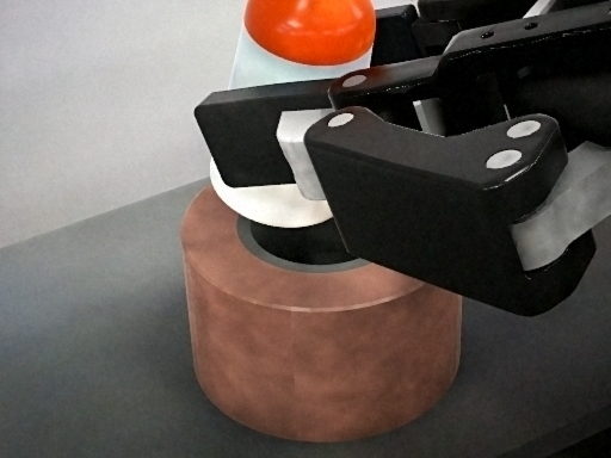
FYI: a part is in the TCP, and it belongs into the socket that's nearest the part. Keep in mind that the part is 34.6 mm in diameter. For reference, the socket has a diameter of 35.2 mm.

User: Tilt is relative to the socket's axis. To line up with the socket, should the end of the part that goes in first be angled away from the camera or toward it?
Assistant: toward

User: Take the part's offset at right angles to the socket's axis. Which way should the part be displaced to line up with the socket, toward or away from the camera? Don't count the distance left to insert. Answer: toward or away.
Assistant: toward

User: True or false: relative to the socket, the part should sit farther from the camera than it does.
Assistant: False

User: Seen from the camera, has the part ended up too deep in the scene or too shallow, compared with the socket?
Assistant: Too deep

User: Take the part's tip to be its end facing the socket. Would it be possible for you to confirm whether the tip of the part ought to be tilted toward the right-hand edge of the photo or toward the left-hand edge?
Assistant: It ought to be tilted toward the right-hand edge.

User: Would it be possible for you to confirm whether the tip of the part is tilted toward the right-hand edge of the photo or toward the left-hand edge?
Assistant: It is tilted toward the left-hand edge.

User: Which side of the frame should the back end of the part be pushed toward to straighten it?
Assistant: Left

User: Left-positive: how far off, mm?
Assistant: 9.8 mm
